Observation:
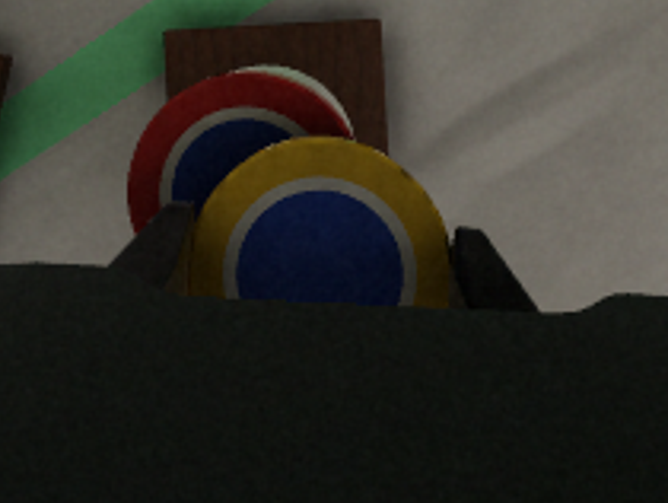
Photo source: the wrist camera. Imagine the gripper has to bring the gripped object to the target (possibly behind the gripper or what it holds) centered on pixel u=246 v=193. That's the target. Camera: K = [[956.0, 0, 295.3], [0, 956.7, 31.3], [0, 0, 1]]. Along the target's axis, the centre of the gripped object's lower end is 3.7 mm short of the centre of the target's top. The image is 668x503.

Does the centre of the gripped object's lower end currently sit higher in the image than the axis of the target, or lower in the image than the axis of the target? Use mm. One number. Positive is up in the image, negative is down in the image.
-10.2
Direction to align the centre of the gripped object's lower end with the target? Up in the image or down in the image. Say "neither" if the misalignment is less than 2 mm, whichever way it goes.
Up
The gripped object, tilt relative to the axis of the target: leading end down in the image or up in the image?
Down
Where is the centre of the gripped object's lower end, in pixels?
(319, 260)
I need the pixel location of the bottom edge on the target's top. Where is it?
(245, 315)
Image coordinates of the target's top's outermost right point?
(367, 194)
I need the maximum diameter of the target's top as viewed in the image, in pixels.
243 px
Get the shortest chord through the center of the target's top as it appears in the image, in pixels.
236 px
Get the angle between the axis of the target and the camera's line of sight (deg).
11 deg
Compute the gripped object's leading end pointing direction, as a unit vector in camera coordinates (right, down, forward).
[0.02, 0.07, 1.00]
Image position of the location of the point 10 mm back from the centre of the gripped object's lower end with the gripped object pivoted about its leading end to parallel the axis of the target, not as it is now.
(318, 275)
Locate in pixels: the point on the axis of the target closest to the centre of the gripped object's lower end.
(244, 197)
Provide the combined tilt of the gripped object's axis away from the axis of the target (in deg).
4 deg
